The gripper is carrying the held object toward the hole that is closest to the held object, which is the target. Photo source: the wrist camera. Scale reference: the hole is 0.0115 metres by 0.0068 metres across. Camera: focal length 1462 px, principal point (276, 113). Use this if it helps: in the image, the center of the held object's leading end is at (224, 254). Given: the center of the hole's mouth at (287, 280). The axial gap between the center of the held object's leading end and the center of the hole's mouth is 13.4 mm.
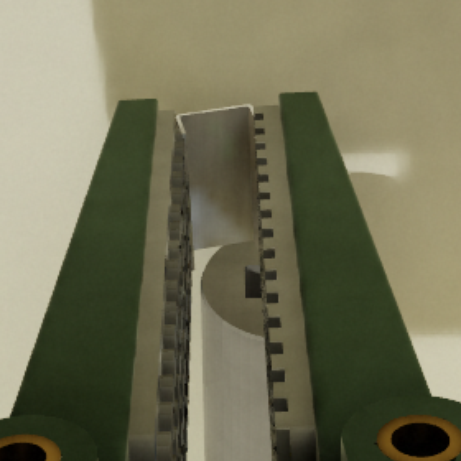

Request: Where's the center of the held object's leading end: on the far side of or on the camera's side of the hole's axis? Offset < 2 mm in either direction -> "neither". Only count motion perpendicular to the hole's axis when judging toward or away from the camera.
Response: camera's side
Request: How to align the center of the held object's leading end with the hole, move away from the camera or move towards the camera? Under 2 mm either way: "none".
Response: away
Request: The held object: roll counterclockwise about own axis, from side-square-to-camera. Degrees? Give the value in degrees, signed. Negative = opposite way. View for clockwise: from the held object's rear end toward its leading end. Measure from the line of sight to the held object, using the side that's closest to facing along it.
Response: 10
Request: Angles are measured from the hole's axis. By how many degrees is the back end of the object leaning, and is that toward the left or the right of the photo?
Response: 2°, toward the left.
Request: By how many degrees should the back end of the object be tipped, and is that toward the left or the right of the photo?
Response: 2°, toward the right.
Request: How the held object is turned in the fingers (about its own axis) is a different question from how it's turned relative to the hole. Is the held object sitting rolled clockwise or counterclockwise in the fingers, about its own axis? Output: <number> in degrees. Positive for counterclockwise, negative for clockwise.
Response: 11
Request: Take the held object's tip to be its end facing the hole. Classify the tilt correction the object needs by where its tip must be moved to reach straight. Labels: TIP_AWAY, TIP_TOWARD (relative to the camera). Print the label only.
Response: TIP_AWAY
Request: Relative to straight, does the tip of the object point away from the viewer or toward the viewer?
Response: toward
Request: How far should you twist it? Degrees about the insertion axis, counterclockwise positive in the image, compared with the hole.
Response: -12
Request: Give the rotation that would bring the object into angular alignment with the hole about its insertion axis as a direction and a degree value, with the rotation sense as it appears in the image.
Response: clockwise 12 deg
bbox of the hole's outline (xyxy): [244, 263, 331, 298]
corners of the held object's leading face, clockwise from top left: (184, 249), (256, 238), (265, 258), (191, 271)
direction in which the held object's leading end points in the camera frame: [0.03, 0.87, 0.50]
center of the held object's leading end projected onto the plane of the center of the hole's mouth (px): (225, 334)
